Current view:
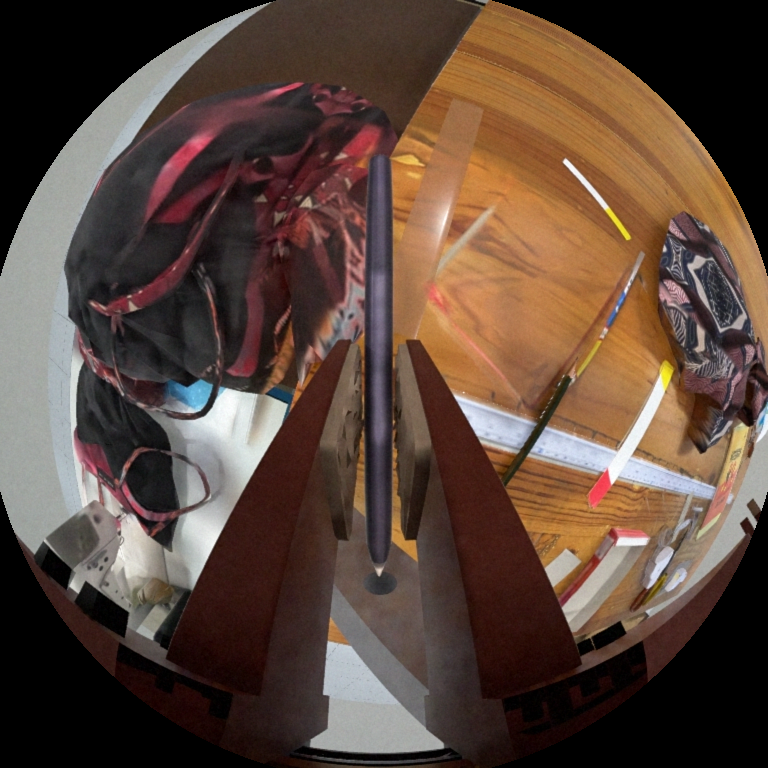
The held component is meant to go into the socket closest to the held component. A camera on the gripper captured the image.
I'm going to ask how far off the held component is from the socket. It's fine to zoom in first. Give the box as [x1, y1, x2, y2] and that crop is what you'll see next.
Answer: [310, 510, 450, 650]
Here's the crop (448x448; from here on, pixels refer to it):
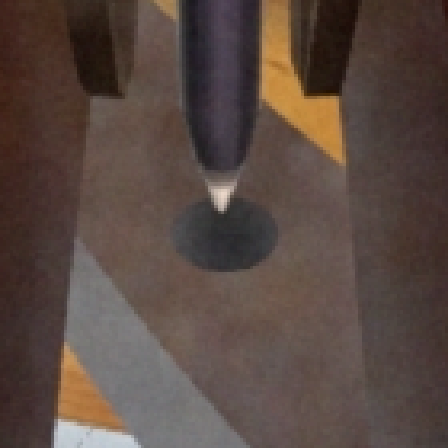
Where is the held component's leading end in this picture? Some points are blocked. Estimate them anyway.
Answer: x=221, y=209
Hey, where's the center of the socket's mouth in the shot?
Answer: x=224, y=233
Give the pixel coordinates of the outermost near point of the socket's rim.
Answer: x=226, y=272
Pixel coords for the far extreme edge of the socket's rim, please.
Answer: x=223, y=196
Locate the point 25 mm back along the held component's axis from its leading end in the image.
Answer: x=220, y=34
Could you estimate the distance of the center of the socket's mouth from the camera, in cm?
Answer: 11.0 cm
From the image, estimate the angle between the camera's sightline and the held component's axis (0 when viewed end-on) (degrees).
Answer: 42°
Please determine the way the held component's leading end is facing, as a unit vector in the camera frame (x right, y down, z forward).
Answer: [0.00, 0.99, 0.13]
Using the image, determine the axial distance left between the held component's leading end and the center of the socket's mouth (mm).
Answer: 8 mm
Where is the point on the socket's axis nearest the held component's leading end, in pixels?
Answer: x=223, y=191
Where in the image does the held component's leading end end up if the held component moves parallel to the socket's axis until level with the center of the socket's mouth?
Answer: x=222, y=250
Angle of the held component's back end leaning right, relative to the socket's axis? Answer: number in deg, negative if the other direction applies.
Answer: 1
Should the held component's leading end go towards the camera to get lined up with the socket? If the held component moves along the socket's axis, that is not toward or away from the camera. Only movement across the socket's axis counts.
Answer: no
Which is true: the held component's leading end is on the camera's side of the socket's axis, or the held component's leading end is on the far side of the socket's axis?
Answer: camera's side
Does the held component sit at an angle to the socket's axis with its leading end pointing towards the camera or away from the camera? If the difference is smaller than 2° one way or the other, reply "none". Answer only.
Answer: none
